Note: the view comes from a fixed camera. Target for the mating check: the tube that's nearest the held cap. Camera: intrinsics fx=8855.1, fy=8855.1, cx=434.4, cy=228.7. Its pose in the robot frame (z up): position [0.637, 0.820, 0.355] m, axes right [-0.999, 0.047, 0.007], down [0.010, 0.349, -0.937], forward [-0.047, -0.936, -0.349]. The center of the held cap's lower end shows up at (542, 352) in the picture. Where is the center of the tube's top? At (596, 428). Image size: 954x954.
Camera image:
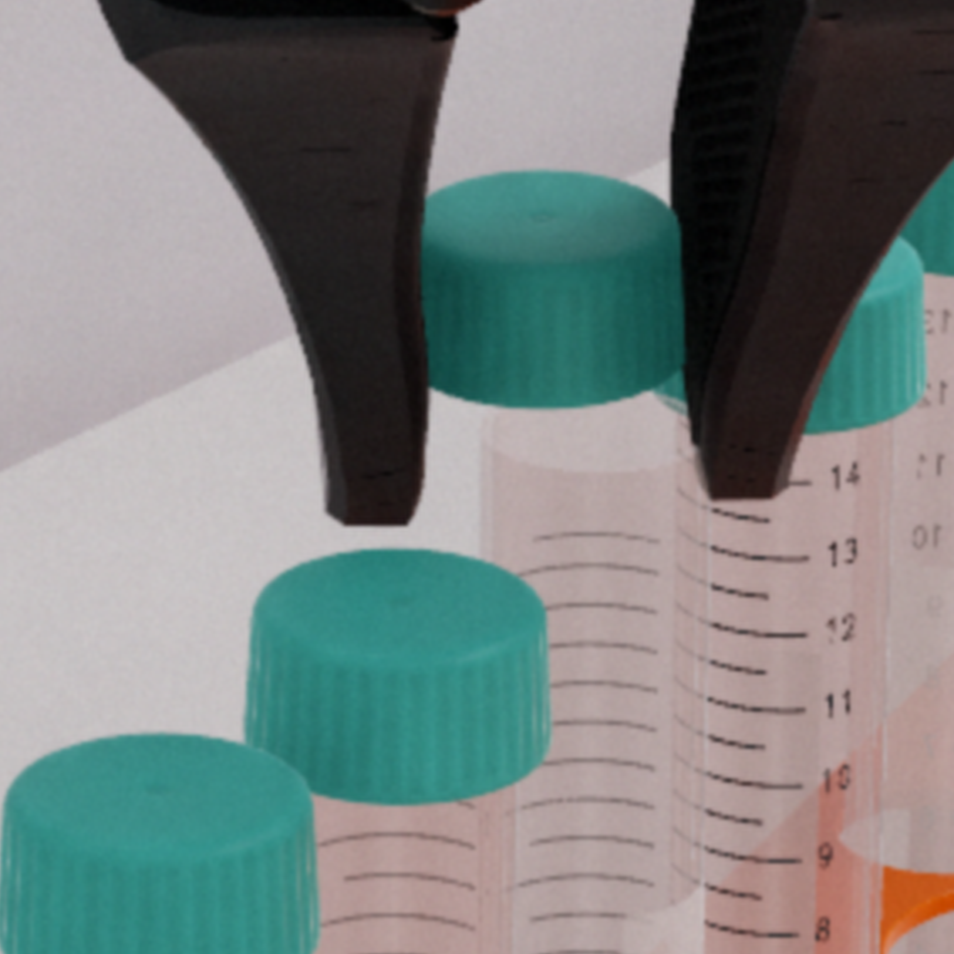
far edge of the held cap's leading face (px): (543, 295)
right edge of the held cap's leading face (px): (688, 353)
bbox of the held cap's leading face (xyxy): [396, 295, 687, 411]
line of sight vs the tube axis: 68°
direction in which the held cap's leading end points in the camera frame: [0.00, 0.92, 0.38]
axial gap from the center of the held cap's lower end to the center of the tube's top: 3 mm
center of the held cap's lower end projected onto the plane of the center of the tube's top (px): (541, 390)
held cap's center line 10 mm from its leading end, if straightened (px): (543, 223)
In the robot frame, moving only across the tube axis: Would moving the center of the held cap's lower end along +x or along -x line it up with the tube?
-x
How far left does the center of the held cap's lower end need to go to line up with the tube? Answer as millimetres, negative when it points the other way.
-4
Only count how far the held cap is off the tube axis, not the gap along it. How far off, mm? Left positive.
4 mm
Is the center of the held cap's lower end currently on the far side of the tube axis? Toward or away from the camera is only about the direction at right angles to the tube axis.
yes
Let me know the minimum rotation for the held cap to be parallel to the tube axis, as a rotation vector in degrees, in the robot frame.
[2, -1, 0]
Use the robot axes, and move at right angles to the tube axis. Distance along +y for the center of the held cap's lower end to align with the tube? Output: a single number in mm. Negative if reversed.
8
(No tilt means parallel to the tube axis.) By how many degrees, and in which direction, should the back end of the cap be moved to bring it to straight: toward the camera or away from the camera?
2°, away from the camera
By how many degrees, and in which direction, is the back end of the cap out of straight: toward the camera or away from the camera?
2°, toward the camera
